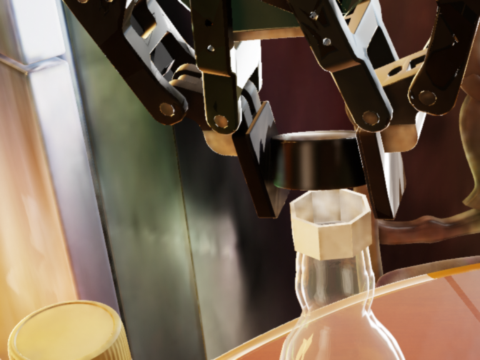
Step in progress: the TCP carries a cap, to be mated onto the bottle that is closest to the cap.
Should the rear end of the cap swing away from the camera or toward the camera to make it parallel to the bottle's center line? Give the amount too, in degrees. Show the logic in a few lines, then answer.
If it were straight, the cap would be seen about 62° from end-on
It's seen about 81° from end-on
Its rear end leans 81 - 62 = 19° away from the camera, so its leading end points toward the camera
So: toward, 19 deg
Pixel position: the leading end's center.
x=322, y=183
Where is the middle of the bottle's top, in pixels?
x=329, y=206
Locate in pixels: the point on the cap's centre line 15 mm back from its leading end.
x=320, y=141
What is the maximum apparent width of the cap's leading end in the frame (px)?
99 px
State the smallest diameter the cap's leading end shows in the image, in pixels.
16 px
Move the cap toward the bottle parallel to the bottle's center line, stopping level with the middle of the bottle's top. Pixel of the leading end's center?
x=323, y=209
